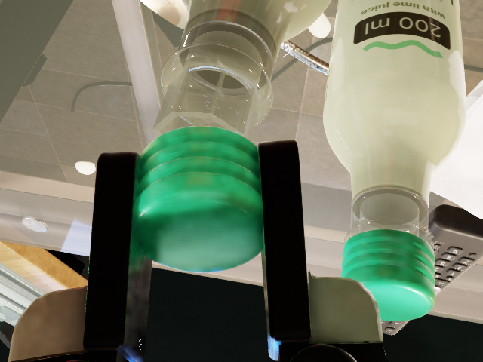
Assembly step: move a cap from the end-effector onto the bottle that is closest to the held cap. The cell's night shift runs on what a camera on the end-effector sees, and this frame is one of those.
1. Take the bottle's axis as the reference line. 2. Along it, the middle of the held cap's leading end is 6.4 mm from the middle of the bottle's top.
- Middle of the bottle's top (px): [200, 144]
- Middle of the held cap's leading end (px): [203, 170]
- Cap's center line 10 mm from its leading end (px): [201, 209]
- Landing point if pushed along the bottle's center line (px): [210, 146]
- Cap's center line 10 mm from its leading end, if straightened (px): [191, 211]
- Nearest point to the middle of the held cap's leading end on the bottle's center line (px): [193, 168]

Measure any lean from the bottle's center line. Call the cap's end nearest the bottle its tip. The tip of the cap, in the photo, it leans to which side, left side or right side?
left

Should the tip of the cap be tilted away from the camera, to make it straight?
No
